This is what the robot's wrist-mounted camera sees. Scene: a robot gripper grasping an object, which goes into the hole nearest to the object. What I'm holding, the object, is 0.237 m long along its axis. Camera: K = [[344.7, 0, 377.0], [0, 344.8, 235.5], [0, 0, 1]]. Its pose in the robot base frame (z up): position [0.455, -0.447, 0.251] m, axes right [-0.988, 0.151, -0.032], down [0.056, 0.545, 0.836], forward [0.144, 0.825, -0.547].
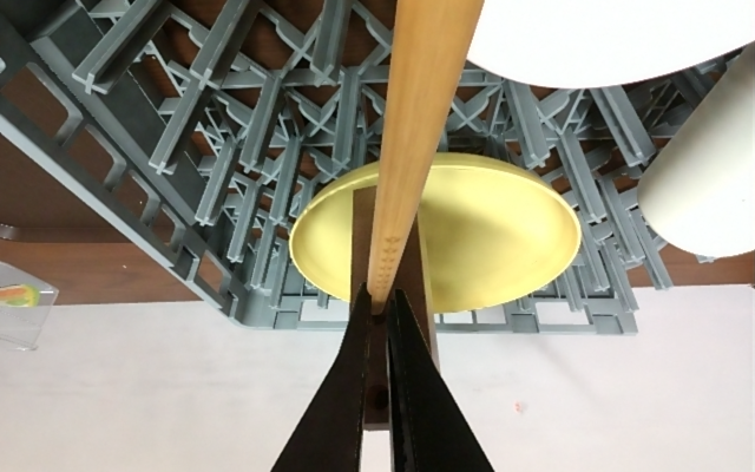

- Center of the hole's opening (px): (376, 315)
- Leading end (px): (374, 306)
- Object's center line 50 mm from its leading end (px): (383, 263)
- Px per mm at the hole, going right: 2.2
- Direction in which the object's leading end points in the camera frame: [-0.06, 0.42, 0.91]
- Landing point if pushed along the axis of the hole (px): (385, 321)
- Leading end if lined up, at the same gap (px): (365, 300)
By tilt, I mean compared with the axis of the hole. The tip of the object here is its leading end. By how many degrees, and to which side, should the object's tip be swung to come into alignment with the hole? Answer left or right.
18 degrees, right
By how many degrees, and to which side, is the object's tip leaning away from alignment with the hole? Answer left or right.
18 degrees, left
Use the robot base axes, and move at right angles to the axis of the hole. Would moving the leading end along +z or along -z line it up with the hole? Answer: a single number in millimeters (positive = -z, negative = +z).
3
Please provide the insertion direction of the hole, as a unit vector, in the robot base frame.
[-0.11, 0.99, 0.00]
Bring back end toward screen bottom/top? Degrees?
Toward screen top, 9°
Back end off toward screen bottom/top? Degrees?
Toward screen bottom, 9°
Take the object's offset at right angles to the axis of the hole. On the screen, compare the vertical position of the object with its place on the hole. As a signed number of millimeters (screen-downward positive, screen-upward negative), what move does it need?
-3 mm
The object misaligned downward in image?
Yes
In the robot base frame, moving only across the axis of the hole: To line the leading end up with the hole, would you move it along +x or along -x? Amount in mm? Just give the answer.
+x, 4 mm
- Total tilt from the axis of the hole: 21°
